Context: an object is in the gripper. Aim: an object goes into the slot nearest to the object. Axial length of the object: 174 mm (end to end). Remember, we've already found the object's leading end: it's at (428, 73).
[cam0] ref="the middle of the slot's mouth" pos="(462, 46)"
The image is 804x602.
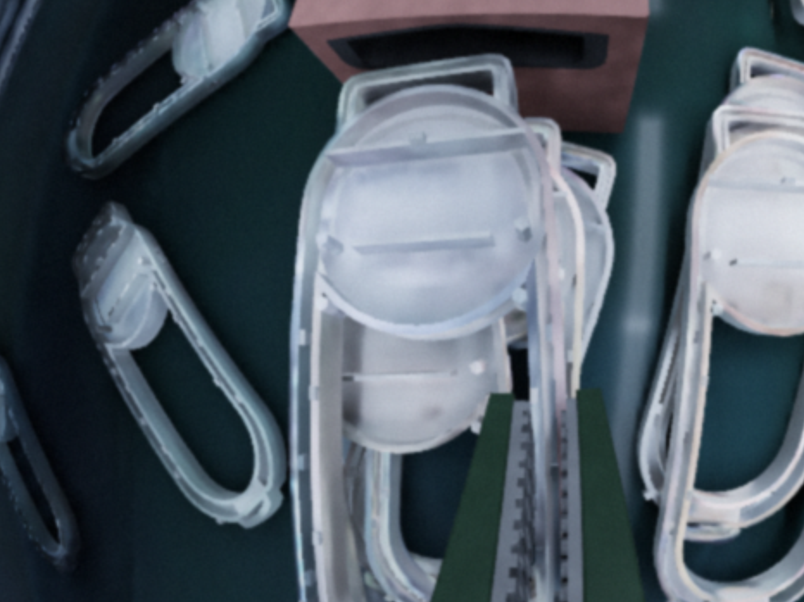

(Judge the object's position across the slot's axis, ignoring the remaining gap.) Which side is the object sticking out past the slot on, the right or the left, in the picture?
left

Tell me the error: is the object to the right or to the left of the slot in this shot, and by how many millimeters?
To the left, 8.2 millimeters

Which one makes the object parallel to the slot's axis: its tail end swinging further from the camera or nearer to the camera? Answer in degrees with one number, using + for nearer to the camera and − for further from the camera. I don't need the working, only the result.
-10

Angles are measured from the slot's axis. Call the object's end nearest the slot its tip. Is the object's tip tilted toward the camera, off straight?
No.

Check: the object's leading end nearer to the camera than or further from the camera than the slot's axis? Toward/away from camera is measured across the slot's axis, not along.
further

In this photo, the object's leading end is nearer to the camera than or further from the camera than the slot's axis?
further

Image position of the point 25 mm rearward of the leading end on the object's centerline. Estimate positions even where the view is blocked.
(425, 152)

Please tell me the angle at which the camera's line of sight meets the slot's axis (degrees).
60

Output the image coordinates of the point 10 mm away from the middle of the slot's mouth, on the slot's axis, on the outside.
(458, 79)

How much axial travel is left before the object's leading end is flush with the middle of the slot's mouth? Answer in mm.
5.0 mm

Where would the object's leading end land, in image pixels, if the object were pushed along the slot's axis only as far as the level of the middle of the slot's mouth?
(430, 58)
